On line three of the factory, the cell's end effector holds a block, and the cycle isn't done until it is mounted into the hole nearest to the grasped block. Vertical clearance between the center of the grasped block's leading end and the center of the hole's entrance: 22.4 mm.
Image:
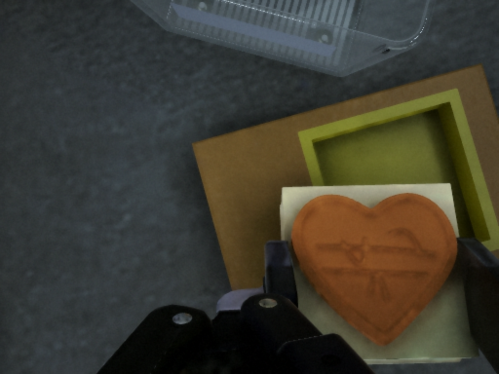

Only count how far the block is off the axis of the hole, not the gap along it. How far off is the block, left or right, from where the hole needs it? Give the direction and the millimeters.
18.0 mm left

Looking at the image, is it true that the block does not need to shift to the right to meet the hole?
No

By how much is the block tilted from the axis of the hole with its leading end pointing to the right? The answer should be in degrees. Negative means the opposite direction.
1

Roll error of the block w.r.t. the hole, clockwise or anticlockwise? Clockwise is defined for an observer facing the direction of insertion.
Clockwise

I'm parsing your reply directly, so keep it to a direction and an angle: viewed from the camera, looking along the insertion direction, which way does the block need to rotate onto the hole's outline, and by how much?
counterclockwise 14°

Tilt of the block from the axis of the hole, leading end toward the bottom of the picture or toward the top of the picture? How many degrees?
Down, 19°

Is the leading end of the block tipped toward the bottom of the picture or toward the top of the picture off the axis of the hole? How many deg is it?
Down, 19°

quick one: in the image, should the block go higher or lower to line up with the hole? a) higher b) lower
a

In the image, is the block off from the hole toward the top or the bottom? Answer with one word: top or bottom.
bottom

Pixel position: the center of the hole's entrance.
(400, 189)

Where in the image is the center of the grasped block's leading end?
(364, 280)

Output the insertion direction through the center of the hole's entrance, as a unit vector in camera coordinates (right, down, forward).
[0.00, 0.05, 1.00]

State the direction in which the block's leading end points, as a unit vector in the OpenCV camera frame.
[0.01, 0.37, 0.93]

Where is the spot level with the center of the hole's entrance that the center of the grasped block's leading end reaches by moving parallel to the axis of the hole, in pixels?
(351, 272)
